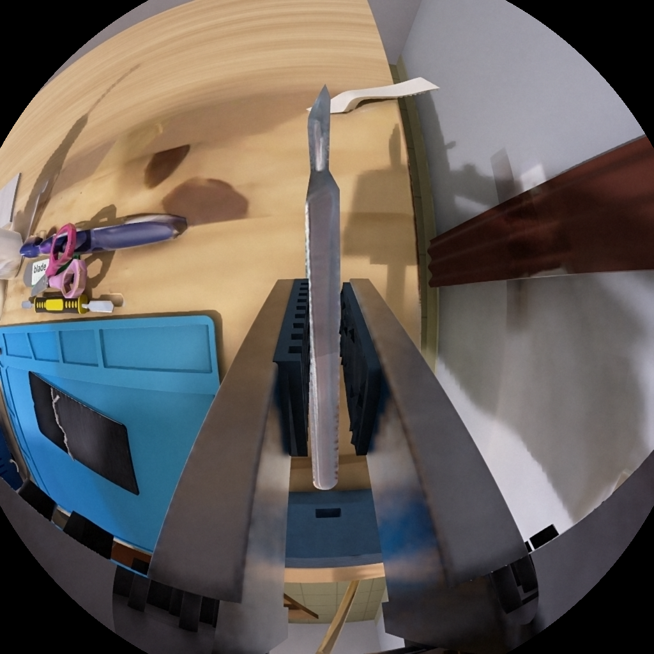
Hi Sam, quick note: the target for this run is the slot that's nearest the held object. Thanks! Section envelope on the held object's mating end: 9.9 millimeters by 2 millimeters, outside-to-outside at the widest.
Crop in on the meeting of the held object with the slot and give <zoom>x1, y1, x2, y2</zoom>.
<zoom>260, 420, 400, 560</zoom>
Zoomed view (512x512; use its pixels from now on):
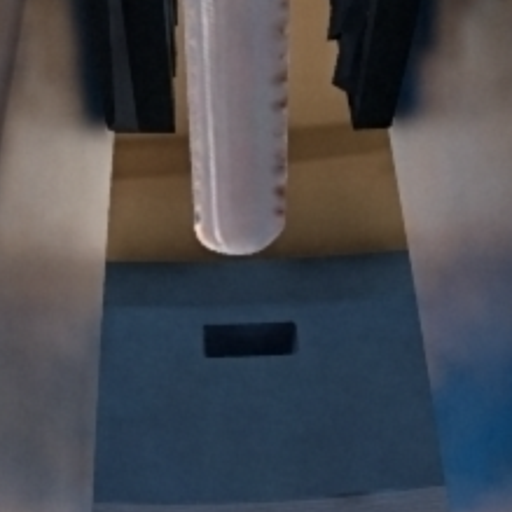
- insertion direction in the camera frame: [0.00, 0.90, 0.44]
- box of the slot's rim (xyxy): [201, 321, 299, 357]
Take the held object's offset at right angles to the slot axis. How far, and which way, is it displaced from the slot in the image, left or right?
2 mm left
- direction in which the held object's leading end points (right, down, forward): [0.01, 0.98, 0.20]
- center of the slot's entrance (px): (249, 339)
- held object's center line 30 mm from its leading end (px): (234, 44)
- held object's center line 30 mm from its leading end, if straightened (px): (234, 97)
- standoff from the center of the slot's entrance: 32 mm
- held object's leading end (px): (237, 250)
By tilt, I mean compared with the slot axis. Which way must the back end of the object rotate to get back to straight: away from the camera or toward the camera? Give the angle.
Toward the camera, 14°
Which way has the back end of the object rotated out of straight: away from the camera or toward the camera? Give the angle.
Away from the camera, 14°
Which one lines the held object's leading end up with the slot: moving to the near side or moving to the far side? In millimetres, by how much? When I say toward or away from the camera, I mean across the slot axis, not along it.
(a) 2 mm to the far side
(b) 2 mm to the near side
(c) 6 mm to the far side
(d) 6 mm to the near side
a
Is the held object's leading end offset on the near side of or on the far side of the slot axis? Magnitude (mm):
near side, 2 mm
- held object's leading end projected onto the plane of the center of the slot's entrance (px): (238, 350)
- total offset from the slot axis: 2 mm
